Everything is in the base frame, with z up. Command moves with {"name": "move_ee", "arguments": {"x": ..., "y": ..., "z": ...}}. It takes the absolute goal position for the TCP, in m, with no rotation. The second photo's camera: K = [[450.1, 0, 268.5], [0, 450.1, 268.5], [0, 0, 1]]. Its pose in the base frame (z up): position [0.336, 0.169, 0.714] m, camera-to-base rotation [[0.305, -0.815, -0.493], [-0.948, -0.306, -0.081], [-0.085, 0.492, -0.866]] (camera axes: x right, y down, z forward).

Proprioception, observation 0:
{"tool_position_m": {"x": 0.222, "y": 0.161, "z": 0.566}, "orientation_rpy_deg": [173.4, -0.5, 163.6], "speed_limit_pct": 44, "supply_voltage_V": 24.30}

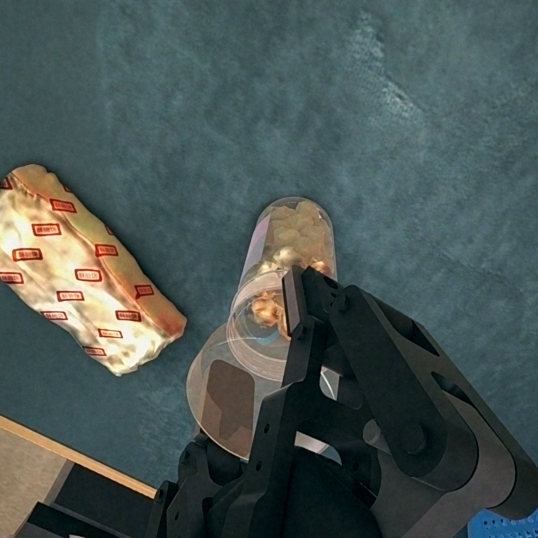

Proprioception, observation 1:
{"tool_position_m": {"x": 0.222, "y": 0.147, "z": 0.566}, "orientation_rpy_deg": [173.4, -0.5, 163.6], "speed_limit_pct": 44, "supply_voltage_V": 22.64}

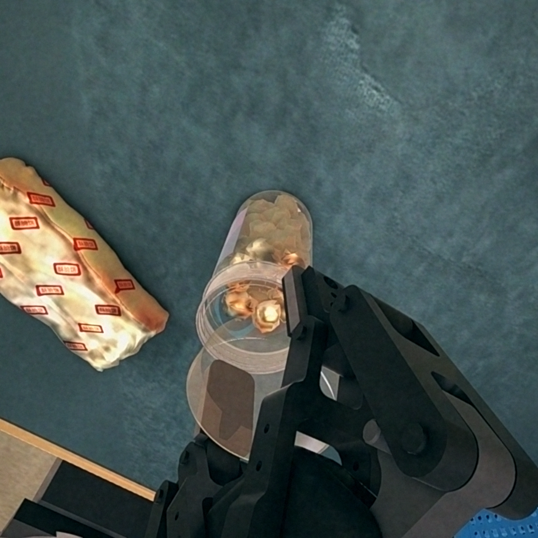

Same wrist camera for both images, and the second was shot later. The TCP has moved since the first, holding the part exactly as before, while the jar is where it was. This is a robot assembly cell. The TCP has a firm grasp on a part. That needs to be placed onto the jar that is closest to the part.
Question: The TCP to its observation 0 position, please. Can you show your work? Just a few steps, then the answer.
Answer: Now at {"x": 0.222, "y": 0.147, "z": 0.566}
Move by {"x": 0.000, "y": 0.014, "z": 0.000}
x: 0.222 + 0.000 = 0.222
y: 0.147 + 0.014 = 0.161
z: 0.566 + 0.000 = 0.566
Answer: {"name": "move_ee", "arguments": {"x": 0.222, "y": 0.161, "z": 0.566}}
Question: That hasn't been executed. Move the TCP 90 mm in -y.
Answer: {"name": "move_ee", "arguments": {"x": 0.222, "y": 0.057, "z": 0.566}}
